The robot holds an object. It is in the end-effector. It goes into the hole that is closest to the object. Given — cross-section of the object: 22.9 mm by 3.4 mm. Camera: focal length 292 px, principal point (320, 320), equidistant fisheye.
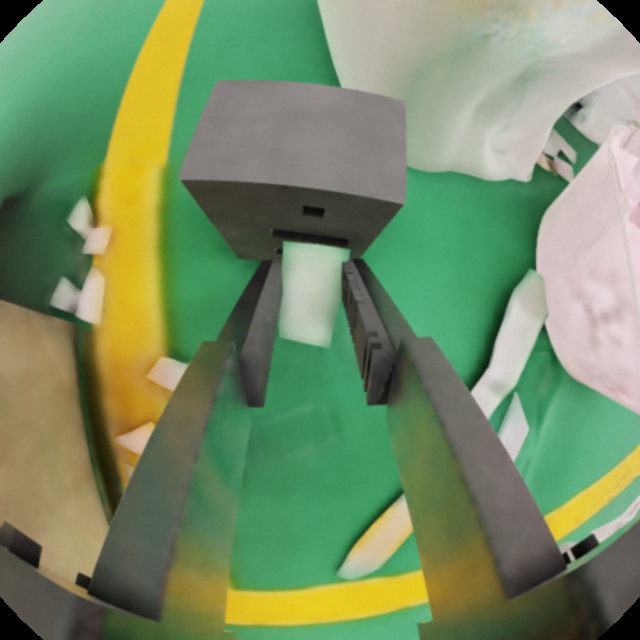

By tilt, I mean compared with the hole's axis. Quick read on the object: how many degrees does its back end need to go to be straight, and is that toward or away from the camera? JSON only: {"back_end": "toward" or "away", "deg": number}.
{"back_end": "toward", "deg": 12}

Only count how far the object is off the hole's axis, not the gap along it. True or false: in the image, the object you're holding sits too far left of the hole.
False

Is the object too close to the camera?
Yes.

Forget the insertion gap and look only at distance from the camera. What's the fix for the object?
Move it away from the camera.
